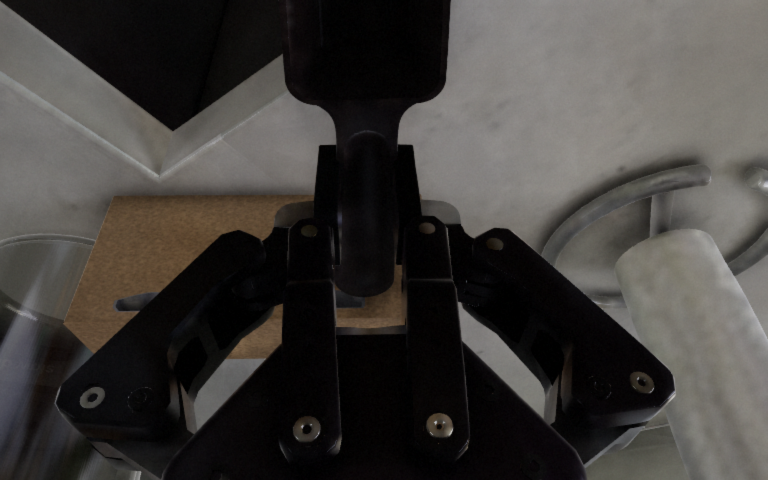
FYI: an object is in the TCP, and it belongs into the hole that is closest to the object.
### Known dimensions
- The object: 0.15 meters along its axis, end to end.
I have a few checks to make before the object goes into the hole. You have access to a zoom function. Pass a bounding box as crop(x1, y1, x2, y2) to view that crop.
crop(270, 140, 520, 390)
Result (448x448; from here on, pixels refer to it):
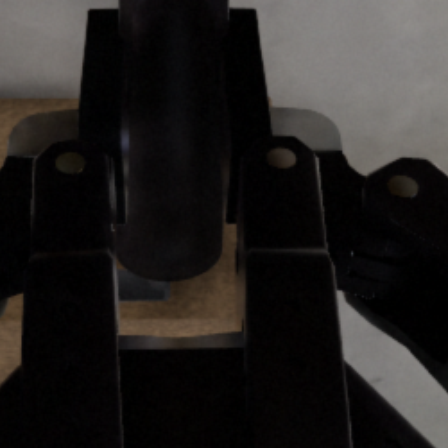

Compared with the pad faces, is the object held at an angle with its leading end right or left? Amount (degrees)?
0 deg

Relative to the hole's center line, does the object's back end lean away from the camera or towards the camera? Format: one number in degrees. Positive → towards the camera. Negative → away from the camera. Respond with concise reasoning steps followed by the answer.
If it were straight, the object would be seen about 31° from end-on
It's seen about 39° from end-on
Its back end leans 39 - 31 = 8° away from the camera, so its leading end points towards the camera
Answer: -8

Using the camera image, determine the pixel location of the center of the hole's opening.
(107, 285)

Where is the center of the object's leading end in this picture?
(169, 277)

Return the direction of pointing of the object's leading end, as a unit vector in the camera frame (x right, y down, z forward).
[-0.02, 0.71, 0.70]

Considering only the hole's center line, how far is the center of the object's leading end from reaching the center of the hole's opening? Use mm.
2.2 mm

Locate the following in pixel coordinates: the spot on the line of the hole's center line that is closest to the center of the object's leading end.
(106, 280)

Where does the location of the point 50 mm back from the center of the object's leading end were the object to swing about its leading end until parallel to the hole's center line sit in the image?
(167, 148)

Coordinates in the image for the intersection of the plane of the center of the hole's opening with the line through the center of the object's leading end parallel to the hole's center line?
(169, 282)
